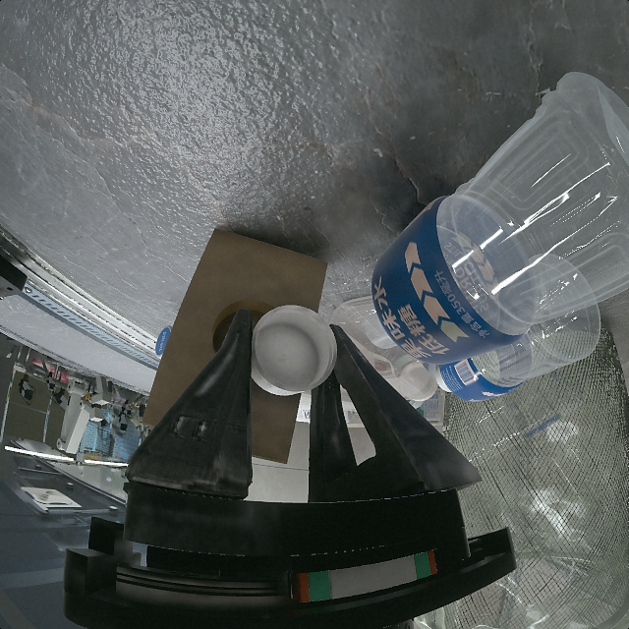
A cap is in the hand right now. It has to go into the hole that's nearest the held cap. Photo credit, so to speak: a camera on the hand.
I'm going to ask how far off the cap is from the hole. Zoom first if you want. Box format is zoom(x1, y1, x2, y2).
zoom(100, 200, 350, 450)
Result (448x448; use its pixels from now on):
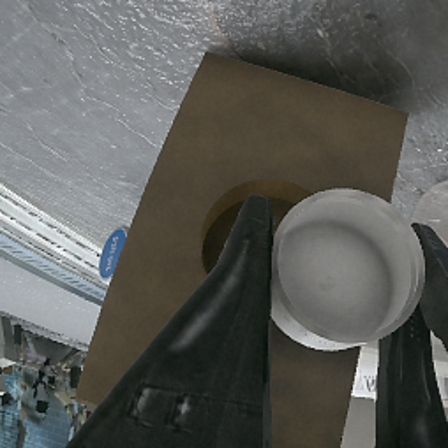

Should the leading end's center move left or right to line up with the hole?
Left

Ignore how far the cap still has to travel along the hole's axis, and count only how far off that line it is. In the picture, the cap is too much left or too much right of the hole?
Too much right

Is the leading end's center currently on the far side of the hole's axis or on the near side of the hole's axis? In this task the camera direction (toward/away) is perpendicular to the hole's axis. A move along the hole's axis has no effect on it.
Near side

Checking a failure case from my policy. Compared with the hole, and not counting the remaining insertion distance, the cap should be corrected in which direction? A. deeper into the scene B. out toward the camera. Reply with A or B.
A

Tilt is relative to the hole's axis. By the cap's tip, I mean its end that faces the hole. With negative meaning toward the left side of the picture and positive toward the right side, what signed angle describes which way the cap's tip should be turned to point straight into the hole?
+3.1°

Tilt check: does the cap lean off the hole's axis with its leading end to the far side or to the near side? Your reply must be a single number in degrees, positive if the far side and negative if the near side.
1.9

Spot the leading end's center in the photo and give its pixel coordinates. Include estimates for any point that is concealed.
(327, 284)

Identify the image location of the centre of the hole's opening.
(270, 243)

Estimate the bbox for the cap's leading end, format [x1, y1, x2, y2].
[261, 221, 390, 350]

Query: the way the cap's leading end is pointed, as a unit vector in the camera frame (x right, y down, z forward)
[-0.31, 0.33, 0.89]

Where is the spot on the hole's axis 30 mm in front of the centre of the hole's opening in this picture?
(283, 196)

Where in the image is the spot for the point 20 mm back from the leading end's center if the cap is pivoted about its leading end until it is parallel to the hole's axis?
(346, 258)

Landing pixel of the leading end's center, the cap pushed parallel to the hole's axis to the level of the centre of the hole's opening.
(317, 298)
